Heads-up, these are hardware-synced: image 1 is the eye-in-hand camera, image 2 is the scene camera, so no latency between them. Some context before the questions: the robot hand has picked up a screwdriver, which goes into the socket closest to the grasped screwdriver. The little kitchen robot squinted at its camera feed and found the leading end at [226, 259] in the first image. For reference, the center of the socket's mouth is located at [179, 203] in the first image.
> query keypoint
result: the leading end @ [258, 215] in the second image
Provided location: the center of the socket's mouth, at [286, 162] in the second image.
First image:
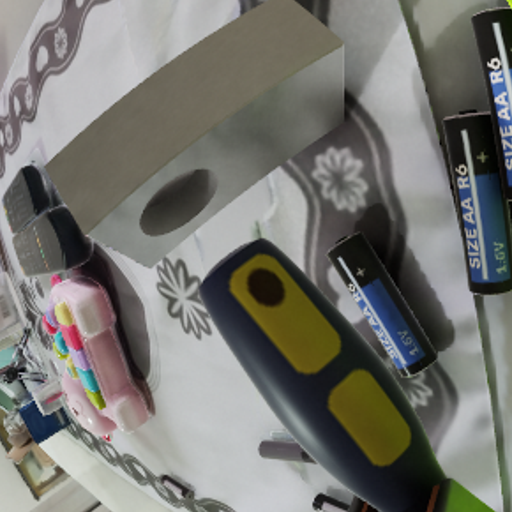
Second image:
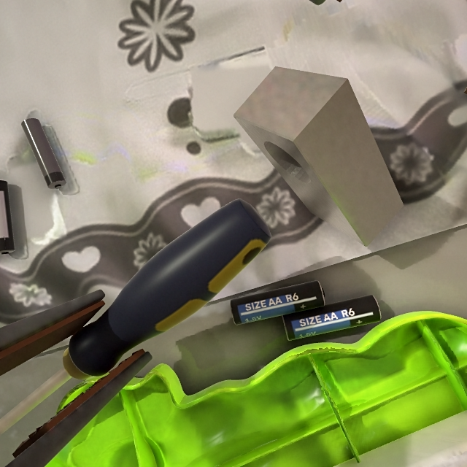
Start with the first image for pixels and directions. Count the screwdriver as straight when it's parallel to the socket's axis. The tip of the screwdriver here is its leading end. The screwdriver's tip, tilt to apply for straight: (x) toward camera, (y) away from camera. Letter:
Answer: y
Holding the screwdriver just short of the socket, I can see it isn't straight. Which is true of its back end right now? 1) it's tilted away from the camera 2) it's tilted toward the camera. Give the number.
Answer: 1
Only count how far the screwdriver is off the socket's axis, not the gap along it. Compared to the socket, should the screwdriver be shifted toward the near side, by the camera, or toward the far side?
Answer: Toward the far side, 6.8 mm.
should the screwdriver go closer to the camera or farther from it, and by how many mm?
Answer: farther from the camera, 6.8 mm
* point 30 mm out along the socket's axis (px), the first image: [243, 286]
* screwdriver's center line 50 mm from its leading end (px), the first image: [352, 417]
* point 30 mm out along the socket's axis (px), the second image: [238, 218]
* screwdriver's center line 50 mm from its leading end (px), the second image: [167, 289]
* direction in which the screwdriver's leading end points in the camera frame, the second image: [0.76, -0.62, -0.19]
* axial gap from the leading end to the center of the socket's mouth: 23.9 mm
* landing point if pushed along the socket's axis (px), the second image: [298, 169]
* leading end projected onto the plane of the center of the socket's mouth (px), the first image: [175, 191]
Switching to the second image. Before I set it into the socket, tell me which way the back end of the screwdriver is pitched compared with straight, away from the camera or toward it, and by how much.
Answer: Away from the camera by 9°
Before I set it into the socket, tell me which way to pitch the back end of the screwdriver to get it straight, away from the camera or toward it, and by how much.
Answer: Toward the camera by 9°
